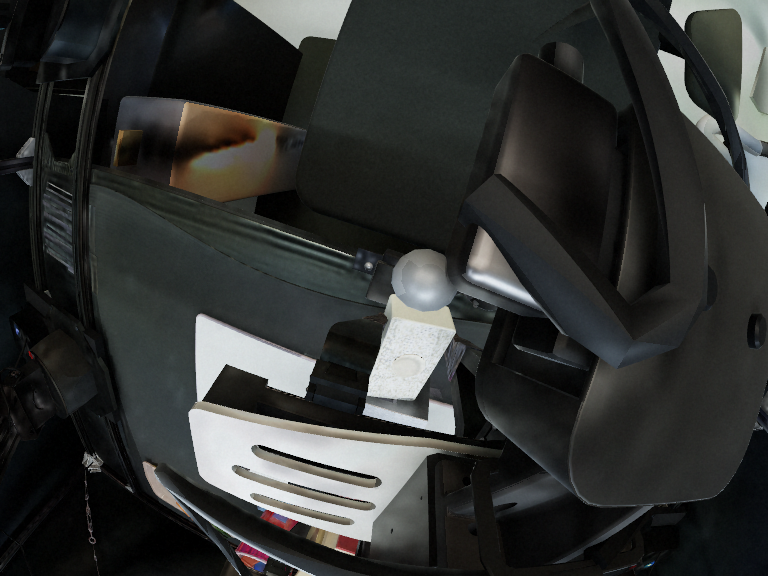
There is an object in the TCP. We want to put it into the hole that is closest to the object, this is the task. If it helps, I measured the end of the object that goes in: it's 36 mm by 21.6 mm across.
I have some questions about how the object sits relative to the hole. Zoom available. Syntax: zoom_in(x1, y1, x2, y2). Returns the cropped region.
zoom_in(290, 250, 500, 460)
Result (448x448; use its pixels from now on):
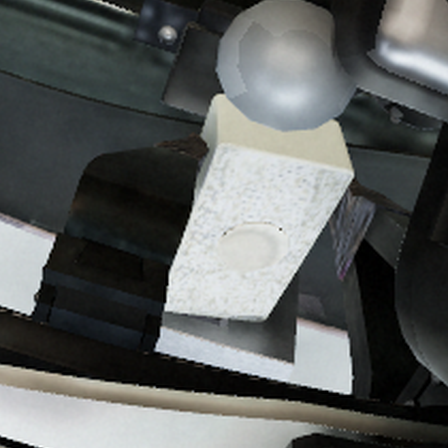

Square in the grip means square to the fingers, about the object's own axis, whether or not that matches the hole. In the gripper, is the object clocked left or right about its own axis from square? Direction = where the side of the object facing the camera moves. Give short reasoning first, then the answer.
Across its leading end, its midline runs from (157, 283) to (260, 297)
Square in the fingers, that would run from (157, 277) to (260, 303)
So it's rolled about 9° right
Answer: Right

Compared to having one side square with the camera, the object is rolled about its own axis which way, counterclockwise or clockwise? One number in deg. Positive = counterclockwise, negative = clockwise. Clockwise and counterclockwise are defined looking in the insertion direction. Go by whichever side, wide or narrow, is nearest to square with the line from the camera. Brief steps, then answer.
Across its leading end, its midline runs from (157, 283) to (260, 297)
Square to the camera, that would run from (160, 269) to (258, 312)
So it's rolled about 21° counterclockwise
Answer: +21

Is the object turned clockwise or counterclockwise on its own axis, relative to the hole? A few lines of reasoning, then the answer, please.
Across its leading end, its midline runs from (157, 283) to (260, 297)
Matched to the hole, that would run from (158, 273) to (260, 307)
So it's rolled about 14° counterclockwise
Answer: Counterclockwise

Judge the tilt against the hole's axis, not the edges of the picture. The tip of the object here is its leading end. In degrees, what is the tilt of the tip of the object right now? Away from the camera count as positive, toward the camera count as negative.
+12°

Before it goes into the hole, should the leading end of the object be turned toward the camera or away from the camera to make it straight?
toward

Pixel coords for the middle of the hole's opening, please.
(173, 286)

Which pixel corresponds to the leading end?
(209, 291)

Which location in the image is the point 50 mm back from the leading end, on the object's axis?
(257, 182)

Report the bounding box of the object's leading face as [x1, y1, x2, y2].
[156, 258, 263, 323]

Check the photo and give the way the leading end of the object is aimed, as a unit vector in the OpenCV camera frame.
[-0.26, 0.80, 0.55]

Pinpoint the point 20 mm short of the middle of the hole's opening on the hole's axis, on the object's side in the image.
(188, 239)

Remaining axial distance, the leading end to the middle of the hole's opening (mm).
4.0 mm

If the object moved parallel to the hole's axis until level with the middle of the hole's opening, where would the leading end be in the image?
(206, 300)

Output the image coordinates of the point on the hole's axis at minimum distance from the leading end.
(176, 277)

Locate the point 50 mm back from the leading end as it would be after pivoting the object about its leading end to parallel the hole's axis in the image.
(254, 161)
